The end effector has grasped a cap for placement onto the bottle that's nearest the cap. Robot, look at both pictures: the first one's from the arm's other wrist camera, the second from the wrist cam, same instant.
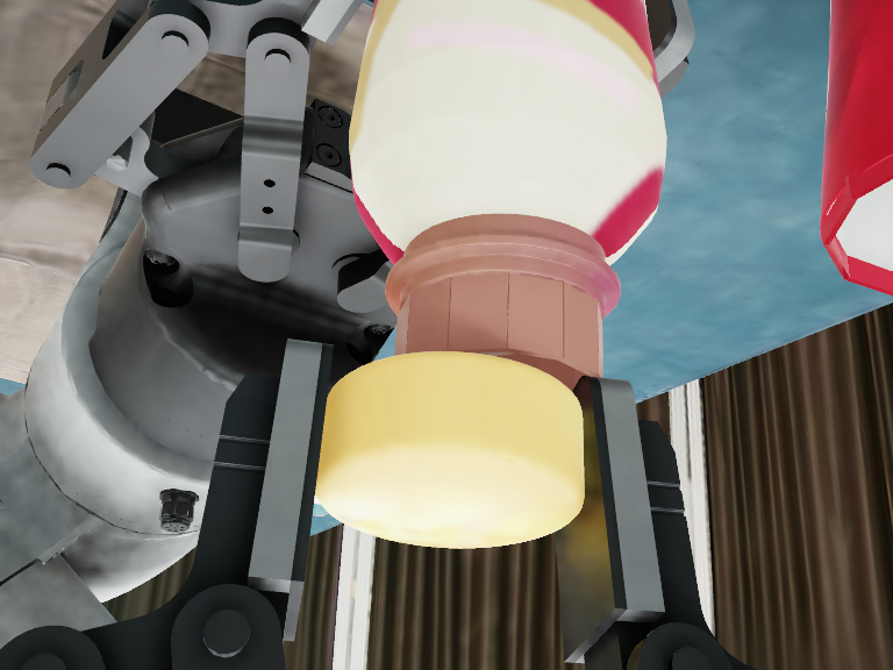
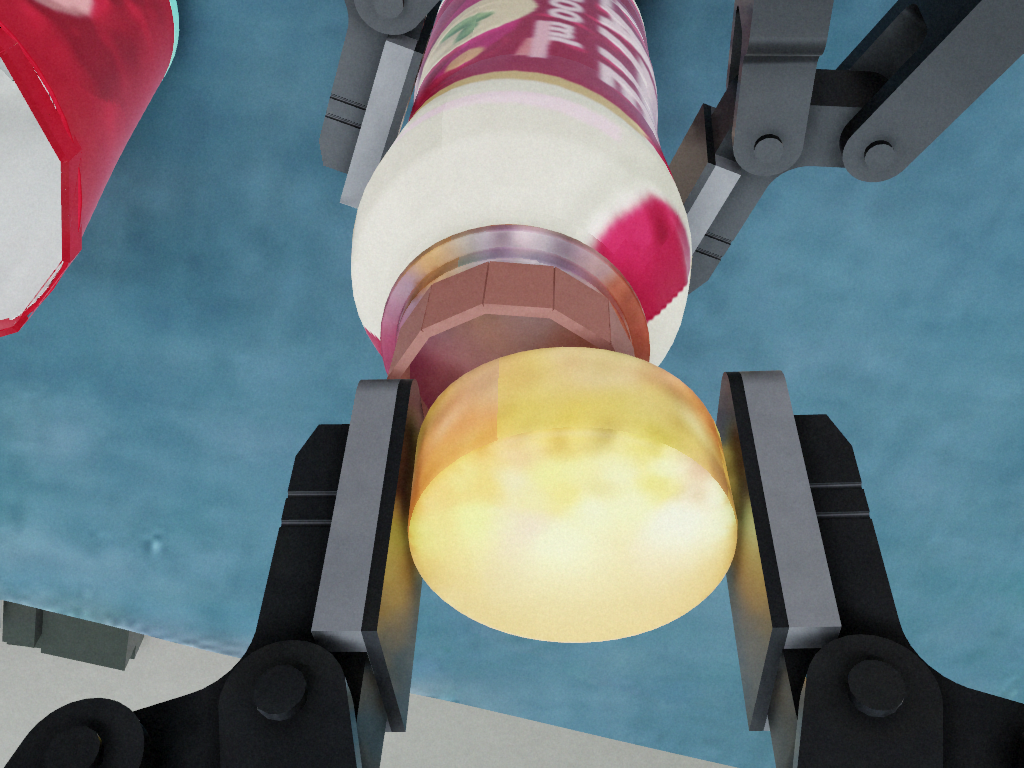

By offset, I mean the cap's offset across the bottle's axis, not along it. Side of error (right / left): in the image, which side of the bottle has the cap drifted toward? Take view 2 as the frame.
Right
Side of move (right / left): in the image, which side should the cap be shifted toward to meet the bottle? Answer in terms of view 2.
Left
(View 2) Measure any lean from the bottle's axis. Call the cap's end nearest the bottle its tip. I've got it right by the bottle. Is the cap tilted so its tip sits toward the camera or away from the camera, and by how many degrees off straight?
Tip toward the camera, 7°
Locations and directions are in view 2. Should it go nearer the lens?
Yes
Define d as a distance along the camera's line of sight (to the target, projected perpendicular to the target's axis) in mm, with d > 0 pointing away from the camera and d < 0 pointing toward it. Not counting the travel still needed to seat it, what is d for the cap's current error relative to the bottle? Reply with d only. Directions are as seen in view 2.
3
